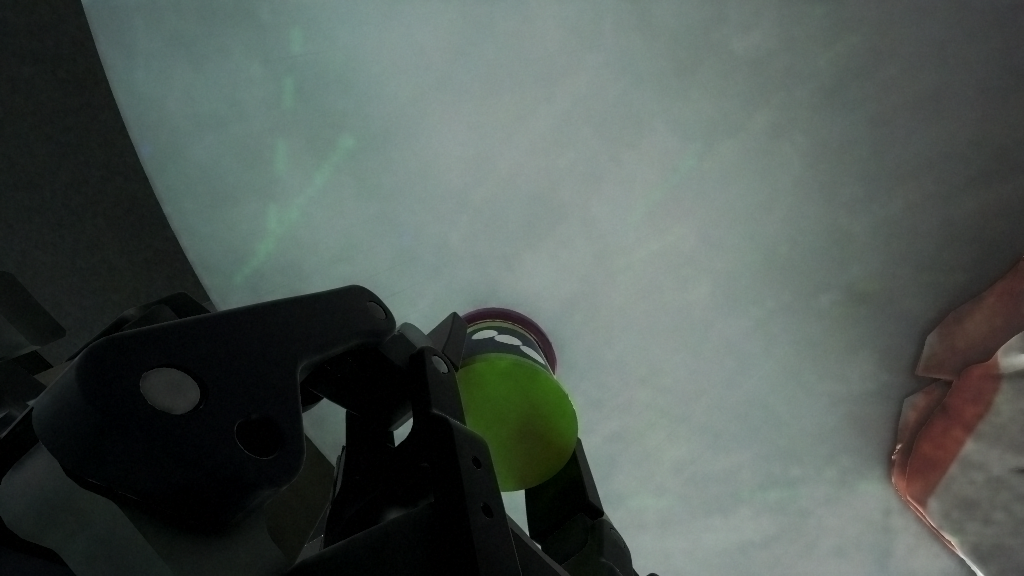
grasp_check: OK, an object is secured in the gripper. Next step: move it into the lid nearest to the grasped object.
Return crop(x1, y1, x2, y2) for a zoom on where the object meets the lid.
crop(390, 240, 600, 450)
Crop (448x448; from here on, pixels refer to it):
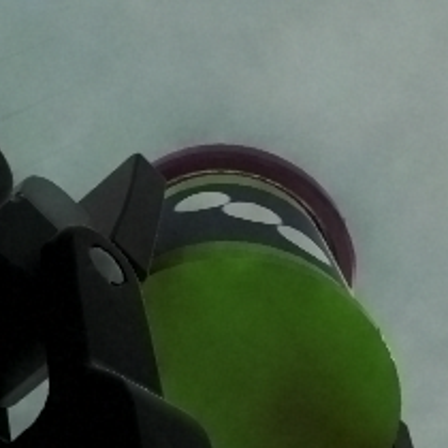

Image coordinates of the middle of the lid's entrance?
[227, 270]

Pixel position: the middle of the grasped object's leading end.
[227, 260]

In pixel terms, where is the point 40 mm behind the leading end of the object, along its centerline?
[224, 377]

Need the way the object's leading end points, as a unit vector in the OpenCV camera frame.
[-0.02, -0.27, 0.96]

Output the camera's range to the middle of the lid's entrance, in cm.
18.4 cm

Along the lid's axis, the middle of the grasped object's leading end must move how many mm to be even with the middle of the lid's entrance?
4.9 mm

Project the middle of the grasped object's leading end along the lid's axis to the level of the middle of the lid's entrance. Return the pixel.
[229, 249]

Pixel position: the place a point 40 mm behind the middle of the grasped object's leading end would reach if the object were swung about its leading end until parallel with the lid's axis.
[208, 377]

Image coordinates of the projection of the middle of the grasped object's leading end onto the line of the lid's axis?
[225, 282]

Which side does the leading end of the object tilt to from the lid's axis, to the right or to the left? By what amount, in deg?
Left, 3°

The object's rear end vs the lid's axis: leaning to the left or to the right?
Right

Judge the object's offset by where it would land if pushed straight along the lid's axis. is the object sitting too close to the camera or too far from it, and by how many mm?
too close to the camera, 4.5 mm

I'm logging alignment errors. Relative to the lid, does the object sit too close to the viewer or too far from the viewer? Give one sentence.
It sits too close to the viewer.

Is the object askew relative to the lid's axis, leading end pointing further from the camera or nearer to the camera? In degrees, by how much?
Further, 1°
